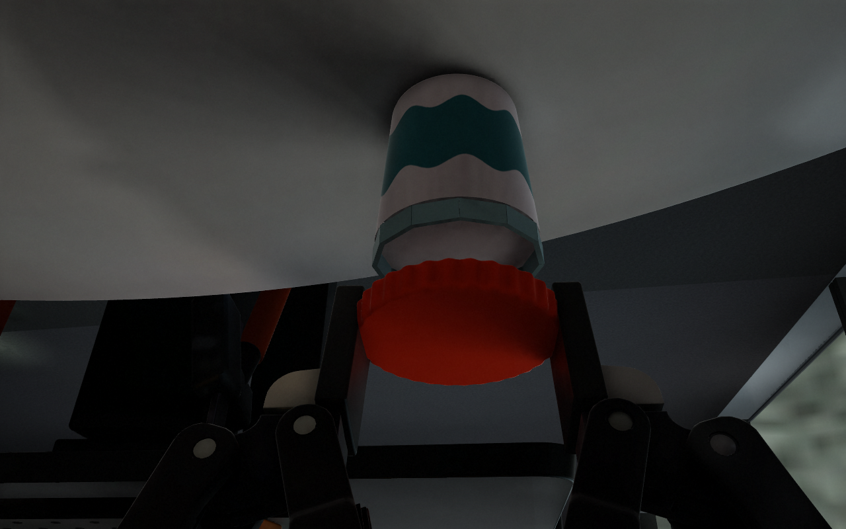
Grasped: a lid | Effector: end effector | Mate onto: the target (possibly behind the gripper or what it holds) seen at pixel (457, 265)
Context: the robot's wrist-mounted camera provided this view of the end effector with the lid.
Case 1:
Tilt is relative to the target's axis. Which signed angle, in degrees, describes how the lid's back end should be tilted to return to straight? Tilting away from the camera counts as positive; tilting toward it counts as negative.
+6°

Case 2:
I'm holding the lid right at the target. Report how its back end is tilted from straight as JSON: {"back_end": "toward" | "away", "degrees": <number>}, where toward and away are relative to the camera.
{"back_end": "toward", "degrees": 6}

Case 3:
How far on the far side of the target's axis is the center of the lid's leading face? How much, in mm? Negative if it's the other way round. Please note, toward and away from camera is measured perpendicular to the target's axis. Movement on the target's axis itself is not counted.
+0.3
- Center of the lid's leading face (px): [457, 316]
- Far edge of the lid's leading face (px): [458, 362]
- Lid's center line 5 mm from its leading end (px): [457, 333]
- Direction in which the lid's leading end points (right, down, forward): [0.02, -0.81, 0.58]
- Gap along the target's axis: 14.7 mm
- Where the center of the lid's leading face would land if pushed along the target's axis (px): [456, 266]
